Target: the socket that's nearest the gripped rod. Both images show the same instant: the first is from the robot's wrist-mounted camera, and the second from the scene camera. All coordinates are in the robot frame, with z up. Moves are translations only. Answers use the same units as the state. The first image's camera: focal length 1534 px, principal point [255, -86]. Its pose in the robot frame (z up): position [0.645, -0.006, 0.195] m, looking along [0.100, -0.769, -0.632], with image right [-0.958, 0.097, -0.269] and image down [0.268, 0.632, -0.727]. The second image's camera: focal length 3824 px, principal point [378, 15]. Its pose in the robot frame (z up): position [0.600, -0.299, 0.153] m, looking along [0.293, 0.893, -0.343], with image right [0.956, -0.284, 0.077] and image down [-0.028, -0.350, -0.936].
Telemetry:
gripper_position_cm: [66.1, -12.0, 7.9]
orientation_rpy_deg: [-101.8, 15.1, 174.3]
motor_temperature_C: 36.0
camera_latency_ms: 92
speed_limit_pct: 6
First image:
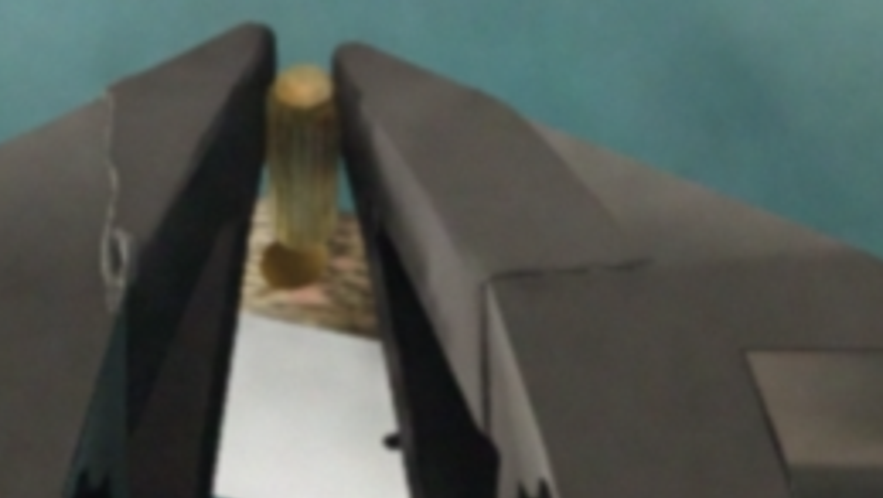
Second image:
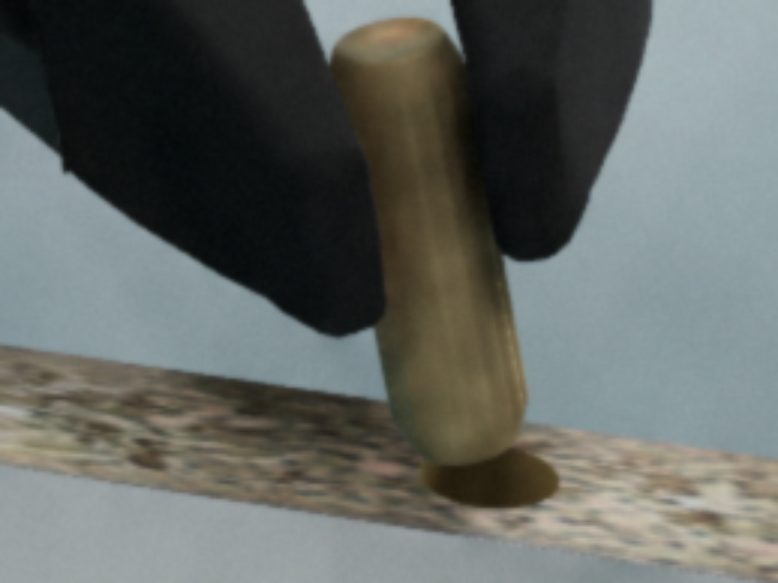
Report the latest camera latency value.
92 ms
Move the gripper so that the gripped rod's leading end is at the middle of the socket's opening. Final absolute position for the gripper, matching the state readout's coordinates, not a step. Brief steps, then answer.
Now at [66.1, -12.0, 7.9]
Move by [0.2, 0.1, -0.3]
x: 66.1 + 0.2 = 66.3
y: -12.0 + 0.1 = -11.9
z: 7.9 - 0.3 = 7.6
So: [66.3, -11.9, 7.6]
